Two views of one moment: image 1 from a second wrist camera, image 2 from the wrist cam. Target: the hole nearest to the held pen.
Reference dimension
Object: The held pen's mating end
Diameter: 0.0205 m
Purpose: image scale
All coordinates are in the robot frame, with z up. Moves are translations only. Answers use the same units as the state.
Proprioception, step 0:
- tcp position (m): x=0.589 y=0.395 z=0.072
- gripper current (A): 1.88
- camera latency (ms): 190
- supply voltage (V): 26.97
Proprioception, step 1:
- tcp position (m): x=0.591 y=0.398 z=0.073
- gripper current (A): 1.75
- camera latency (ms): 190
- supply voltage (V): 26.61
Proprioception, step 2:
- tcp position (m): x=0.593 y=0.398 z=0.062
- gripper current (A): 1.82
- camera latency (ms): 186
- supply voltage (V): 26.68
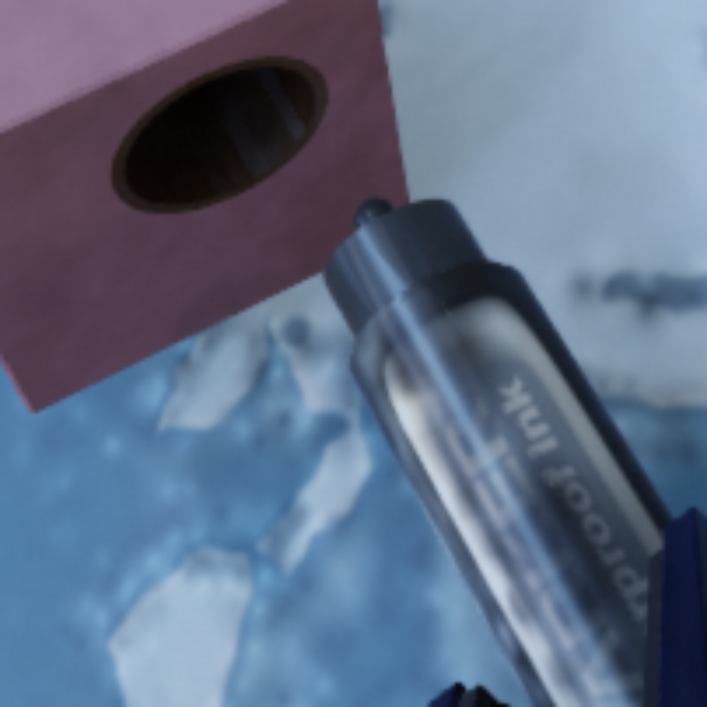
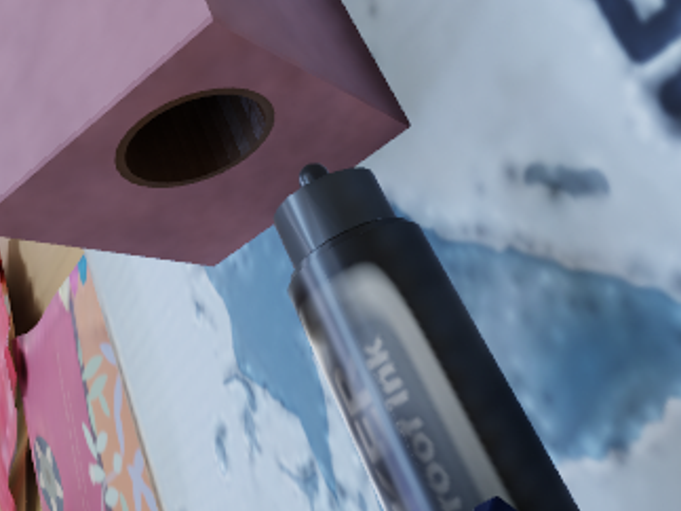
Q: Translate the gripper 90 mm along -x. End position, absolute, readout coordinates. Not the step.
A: x=0.503 y=0.398 z=0.062
